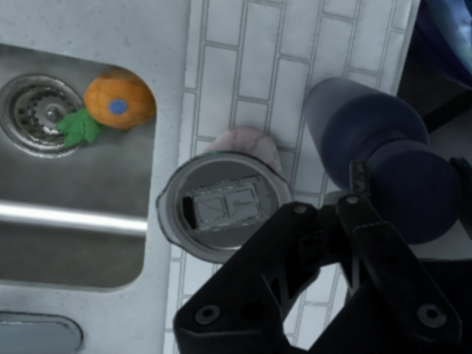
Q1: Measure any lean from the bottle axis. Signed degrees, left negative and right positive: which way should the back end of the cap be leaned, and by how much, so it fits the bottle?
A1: +10°
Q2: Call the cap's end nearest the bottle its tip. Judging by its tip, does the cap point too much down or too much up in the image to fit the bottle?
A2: down
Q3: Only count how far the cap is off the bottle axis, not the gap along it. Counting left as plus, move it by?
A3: -2 mm
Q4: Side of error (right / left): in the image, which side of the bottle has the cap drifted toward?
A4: Left
